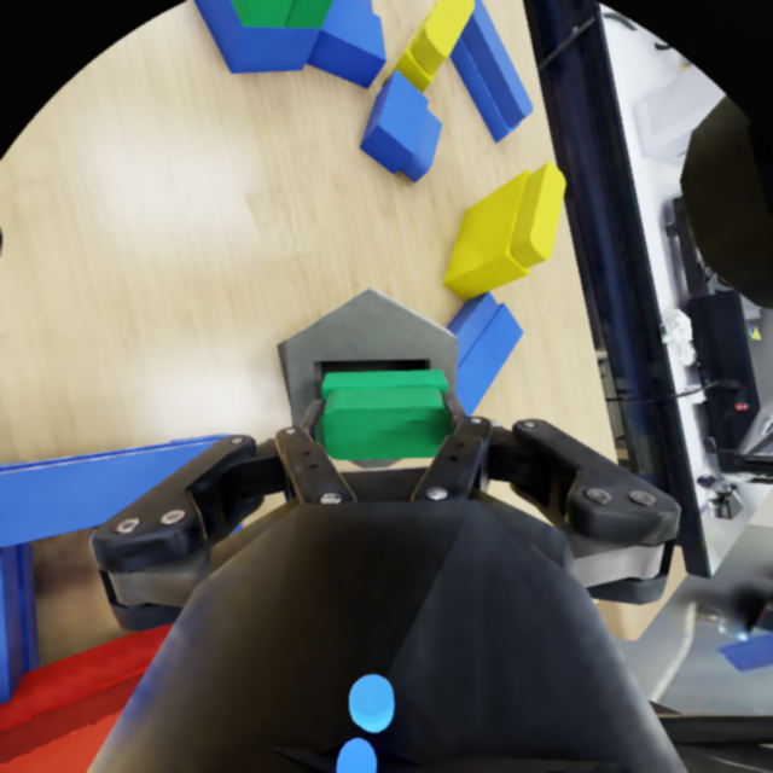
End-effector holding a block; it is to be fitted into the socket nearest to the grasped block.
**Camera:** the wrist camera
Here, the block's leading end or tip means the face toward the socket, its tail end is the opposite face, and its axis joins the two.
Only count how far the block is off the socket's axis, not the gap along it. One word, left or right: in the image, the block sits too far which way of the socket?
right
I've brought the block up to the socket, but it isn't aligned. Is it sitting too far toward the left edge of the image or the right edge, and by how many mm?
The right edge, 7.0 mm
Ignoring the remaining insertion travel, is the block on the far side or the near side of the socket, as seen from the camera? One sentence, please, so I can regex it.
It is on the far side.
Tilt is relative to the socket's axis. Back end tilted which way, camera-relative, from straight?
Away from the camera.
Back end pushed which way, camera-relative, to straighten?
Toward the camera.
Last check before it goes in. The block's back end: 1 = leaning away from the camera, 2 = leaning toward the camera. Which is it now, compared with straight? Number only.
1
